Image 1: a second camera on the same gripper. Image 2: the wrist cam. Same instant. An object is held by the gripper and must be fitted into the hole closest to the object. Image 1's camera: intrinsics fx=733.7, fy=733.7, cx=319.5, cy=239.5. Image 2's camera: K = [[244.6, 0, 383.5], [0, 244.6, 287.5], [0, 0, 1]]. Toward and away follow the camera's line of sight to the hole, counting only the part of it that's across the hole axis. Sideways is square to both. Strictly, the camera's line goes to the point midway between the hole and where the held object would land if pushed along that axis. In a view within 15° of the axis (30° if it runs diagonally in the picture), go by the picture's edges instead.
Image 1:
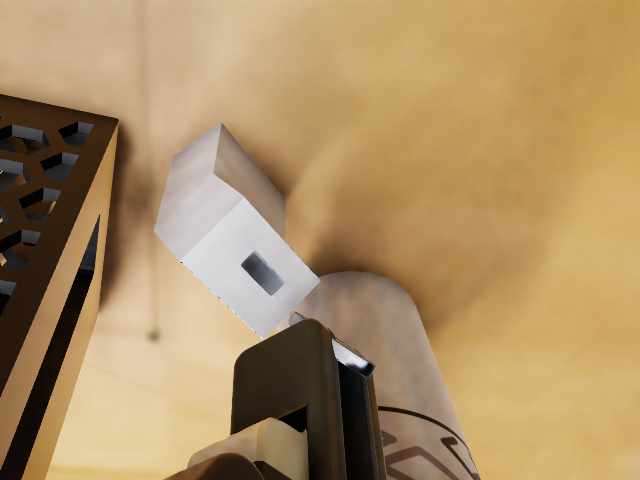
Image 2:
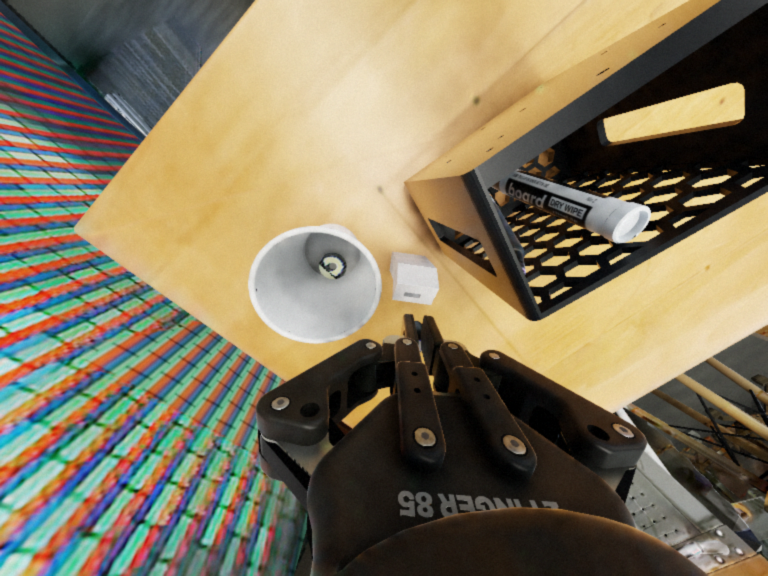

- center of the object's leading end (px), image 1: (299, 320)
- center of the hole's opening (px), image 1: (263, 273)
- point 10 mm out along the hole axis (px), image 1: (280, 289)
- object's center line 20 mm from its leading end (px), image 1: (352, 358)
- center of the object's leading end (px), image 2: (415, 321)
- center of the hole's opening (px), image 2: (412, 295)
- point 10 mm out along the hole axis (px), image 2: (412, 305)
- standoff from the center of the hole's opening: 2.61 cm
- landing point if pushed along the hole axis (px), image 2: (414, 293)
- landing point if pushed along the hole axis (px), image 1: (252, 276)

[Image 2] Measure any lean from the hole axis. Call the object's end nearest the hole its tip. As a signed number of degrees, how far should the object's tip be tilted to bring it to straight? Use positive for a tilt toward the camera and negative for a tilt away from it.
-4°

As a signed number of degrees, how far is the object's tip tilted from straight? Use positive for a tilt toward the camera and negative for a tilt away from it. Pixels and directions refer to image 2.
+4°

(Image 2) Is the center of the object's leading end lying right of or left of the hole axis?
right

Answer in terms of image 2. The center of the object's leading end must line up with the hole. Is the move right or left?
left

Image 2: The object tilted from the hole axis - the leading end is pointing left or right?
right

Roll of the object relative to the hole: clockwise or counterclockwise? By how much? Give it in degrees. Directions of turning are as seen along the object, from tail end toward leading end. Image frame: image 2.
counterclockwise, 11°

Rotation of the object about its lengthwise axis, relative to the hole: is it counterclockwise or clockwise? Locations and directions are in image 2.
counterclockwise

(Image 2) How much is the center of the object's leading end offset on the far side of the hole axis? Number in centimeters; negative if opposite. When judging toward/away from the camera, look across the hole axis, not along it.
-0.19

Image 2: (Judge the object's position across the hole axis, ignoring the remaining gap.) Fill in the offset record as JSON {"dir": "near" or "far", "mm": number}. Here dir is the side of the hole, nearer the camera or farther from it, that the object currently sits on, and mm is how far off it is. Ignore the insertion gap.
{"dir": "near", "mm": 1.9}
